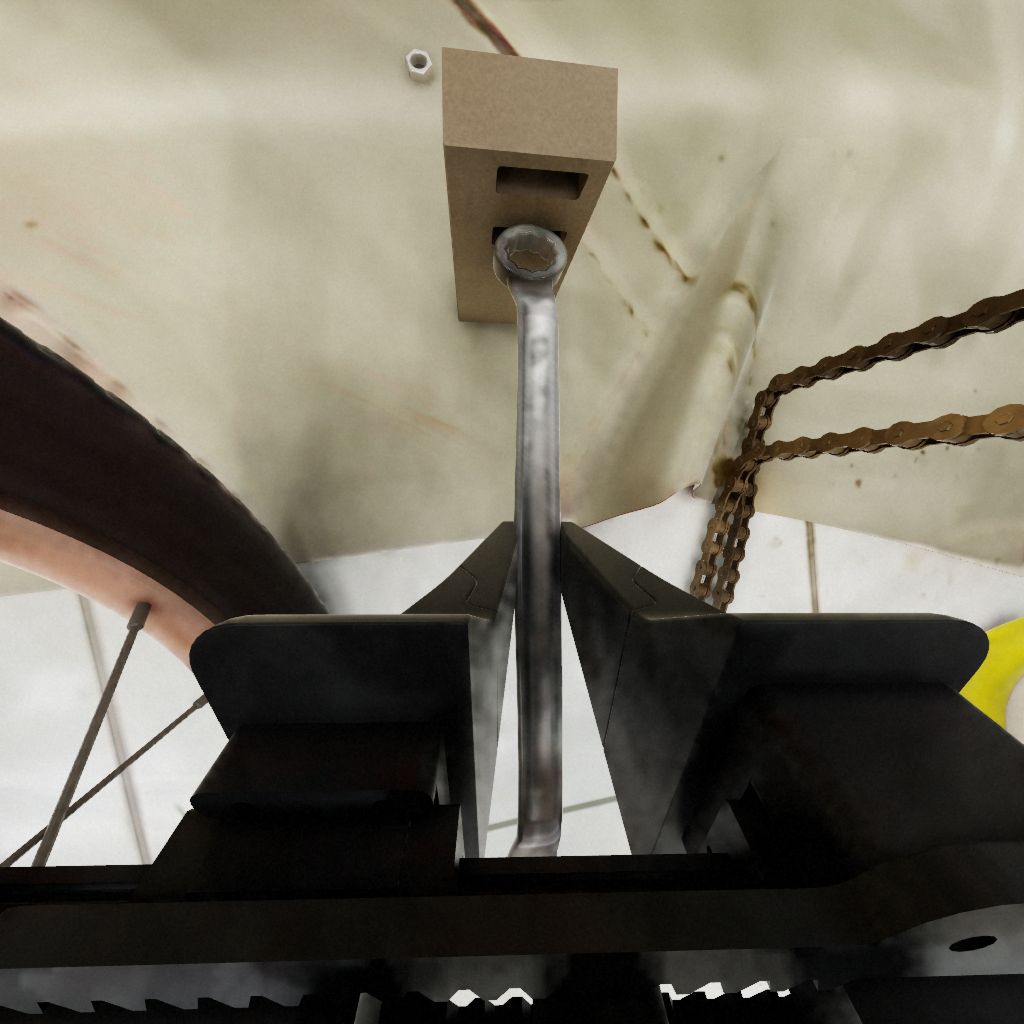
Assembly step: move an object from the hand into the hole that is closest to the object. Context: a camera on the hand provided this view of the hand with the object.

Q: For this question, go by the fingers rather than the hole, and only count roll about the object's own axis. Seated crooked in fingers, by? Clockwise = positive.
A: +6°
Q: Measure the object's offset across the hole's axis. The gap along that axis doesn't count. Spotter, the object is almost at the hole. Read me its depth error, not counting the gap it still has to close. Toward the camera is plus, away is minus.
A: +4 mm
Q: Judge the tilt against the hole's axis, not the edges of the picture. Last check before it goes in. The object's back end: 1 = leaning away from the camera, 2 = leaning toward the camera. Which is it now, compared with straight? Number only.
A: 2
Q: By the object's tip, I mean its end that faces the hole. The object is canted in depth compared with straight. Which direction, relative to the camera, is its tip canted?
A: Away from the camera
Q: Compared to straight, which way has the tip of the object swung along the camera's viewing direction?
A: Away from the camera
